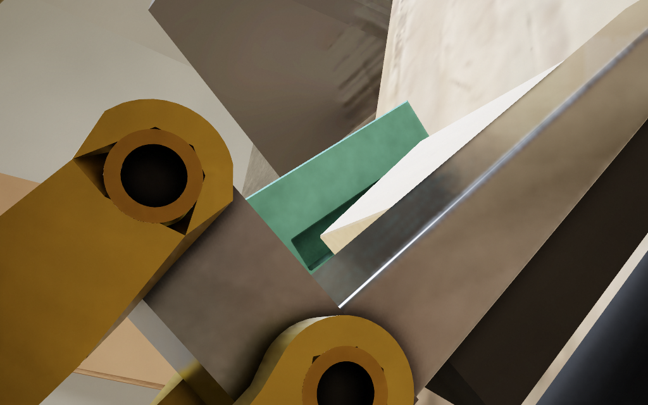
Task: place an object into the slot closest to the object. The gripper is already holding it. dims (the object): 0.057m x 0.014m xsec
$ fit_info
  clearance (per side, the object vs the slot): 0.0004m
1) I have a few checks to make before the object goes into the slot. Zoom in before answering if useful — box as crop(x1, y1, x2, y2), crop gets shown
crop(210, 90, 510, 390)
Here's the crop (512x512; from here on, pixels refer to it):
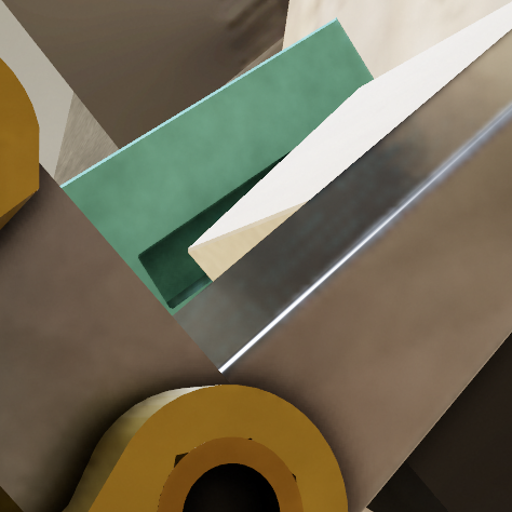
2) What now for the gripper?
Tilt the object's back end 7.3° away from the camera, pivoting on its leading end. Twist it 8.4° clockwise, as seen from its back end. Shift the object 1.6 mm down in the image and 4.2 mm away from the camera. Then slide it straight in.
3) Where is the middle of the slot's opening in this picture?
(241,221)
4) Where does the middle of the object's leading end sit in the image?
(297,189)
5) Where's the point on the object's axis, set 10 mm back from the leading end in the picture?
(318,180)
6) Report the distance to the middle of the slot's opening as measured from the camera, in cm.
26.1 cm
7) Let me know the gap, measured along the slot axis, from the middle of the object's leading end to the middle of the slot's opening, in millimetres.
32.9 mm
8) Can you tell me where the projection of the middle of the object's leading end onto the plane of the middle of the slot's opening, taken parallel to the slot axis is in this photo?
(225,220)
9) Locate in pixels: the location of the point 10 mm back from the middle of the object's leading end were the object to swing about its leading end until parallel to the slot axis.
(322,178)
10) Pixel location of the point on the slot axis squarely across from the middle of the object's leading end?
(314,190)
